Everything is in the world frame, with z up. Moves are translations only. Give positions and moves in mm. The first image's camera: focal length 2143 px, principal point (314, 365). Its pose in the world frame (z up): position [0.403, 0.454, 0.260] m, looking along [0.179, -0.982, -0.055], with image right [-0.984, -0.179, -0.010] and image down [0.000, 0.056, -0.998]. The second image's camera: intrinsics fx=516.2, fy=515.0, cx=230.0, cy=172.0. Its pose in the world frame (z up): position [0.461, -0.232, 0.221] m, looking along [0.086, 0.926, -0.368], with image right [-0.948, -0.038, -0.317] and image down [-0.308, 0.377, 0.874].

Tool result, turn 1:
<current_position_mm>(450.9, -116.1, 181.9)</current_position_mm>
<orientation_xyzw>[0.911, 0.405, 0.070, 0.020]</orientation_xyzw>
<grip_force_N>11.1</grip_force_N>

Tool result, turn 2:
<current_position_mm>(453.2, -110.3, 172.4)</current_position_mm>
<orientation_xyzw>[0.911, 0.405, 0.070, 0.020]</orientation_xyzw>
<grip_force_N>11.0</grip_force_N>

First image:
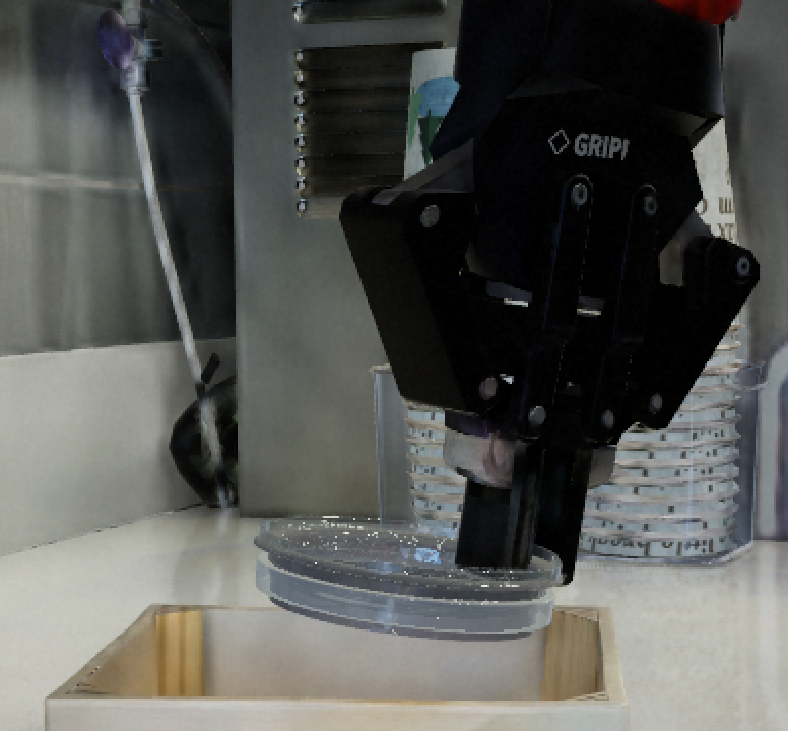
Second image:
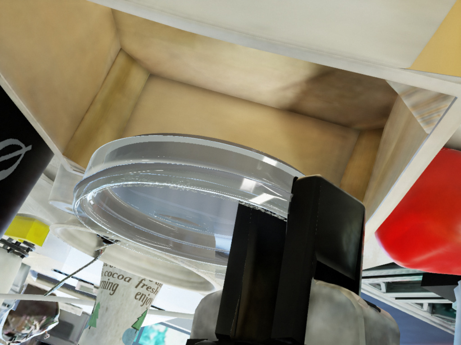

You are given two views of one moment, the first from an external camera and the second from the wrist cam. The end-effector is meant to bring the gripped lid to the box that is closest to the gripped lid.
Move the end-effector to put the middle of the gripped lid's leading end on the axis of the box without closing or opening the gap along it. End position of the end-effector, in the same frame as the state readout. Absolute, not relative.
(464.7, -111.4, 172.4)
